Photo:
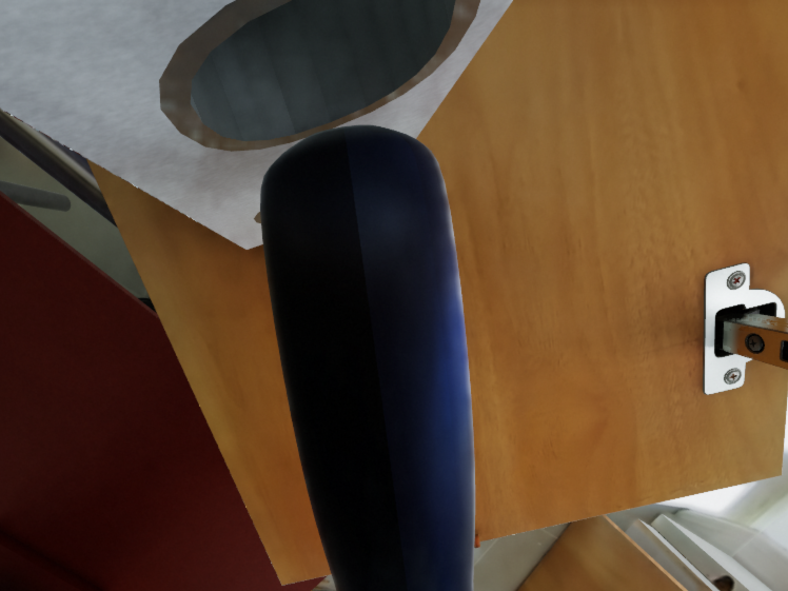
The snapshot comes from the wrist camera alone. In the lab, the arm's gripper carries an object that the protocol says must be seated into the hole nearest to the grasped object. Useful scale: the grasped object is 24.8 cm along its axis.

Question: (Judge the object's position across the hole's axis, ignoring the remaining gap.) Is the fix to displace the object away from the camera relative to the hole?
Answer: No

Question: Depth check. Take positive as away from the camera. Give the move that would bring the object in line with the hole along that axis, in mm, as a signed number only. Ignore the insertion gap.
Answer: -5.0

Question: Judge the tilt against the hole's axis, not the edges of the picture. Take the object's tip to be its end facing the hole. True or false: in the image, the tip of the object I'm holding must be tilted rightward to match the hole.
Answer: False

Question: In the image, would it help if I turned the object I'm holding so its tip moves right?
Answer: No
